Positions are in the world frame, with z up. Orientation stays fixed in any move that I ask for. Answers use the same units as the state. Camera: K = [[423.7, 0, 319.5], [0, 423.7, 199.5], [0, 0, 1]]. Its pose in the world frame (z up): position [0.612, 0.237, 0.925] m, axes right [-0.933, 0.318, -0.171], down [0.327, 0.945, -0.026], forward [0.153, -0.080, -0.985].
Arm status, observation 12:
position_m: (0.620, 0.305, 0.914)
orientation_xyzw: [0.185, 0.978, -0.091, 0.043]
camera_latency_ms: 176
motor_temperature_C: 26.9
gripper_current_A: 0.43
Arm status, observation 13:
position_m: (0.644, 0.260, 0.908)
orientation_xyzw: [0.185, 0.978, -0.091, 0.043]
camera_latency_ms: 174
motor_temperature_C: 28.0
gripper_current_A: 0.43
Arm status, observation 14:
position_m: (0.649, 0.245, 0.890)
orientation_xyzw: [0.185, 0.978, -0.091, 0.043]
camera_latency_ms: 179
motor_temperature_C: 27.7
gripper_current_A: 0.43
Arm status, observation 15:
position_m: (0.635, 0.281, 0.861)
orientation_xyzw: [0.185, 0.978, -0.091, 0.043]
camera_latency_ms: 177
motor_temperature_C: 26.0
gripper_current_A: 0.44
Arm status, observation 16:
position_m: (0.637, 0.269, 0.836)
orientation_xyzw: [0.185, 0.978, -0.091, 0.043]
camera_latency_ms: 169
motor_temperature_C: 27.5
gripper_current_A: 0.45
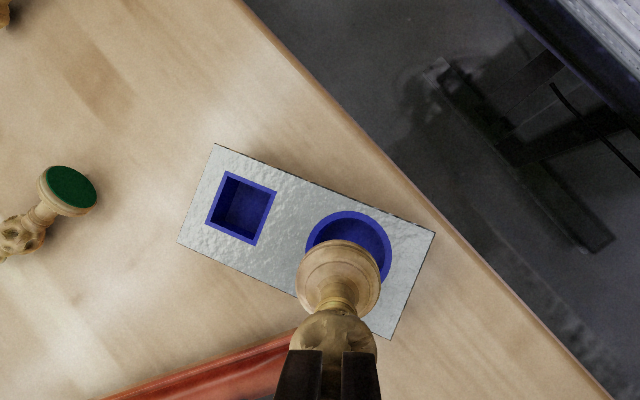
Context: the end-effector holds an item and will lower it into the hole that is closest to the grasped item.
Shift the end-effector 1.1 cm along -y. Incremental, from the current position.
(0.000, -0.011, 0.000)
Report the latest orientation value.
[0.185, 0.978, -0.091, 0.043]
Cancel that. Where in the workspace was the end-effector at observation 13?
(0.644, 0.260, 0.908)
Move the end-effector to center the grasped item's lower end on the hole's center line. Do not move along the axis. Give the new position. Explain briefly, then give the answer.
Now at (0.637, 0.269, 0.836)
Move by (-0.002, -0.005, 0.000)
x: 0.637 - 0.002 = 0.635
y: 0.269 - 0.005 = 0.264
z: 0.836 + 0.000 = 0.836
Answer: (0.635, 0.264, 0.836)
